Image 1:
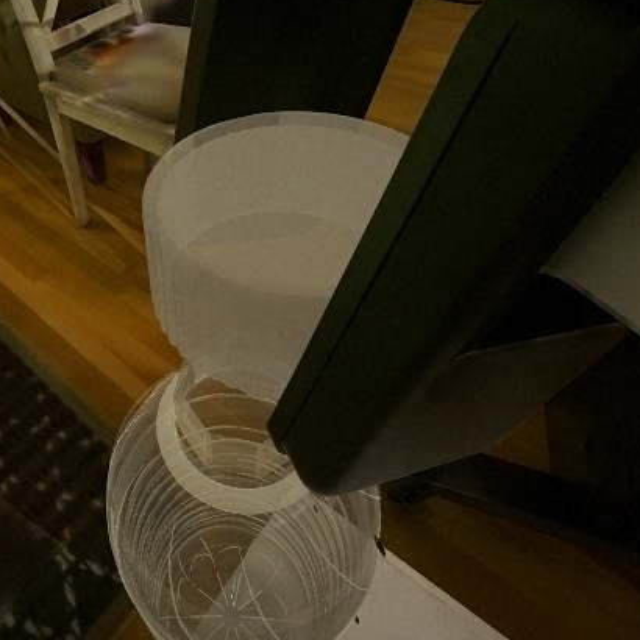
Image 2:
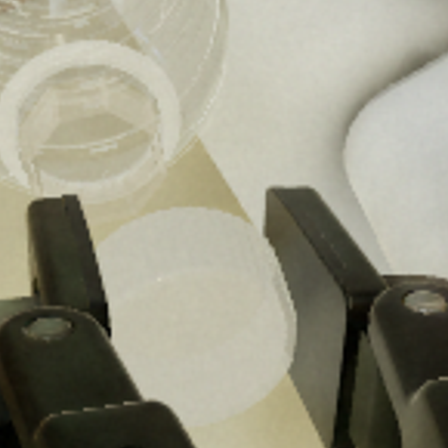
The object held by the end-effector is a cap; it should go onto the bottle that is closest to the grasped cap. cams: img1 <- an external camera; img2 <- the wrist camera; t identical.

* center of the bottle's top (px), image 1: [243, 384]
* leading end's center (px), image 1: [284, 284]
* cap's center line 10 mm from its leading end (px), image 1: [294, 211]
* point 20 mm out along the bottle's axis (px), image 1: [247, 305]
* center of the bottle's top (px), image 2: [95, 167]
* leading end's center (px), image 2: [178, 291]
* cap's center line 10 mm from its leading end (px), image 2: [189, 337]
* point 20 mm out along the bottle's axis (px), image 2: [109, 241]
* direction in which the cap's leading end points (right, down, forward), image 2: [-0.03, -0.53, 0.85]
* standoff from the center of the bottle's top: 32 mm
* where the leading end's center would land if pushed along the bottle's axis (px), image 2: [147, 164]
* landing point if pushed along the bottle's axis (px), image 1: [266, 427]
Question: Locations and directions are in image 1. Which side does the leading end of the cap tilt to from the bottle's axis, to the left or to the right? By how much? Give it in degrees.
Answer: 0.4° left
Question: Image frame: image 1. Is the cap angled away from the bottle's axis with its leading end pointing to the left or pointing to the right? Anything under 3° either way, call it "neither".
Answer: neither
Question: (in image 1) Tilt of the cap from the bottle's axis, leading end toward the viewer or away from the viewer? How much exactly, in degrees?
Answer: 0.0°
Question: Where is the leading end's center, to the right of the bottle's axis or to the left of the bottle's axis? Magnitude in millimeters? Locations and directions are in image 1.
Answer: 4 mm right
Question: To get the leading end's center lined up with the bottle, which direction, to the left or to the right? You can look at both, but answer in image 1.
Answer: left
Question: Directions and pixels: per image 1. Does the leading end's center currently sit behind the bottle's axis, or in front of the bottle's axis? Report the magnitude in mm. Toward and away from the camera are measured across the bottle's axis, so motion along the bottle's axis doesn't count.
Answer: 7 mm in front
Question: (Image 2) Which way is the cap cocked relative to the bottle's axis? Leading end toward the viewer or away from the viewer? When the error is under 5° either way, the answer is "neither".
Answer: neither
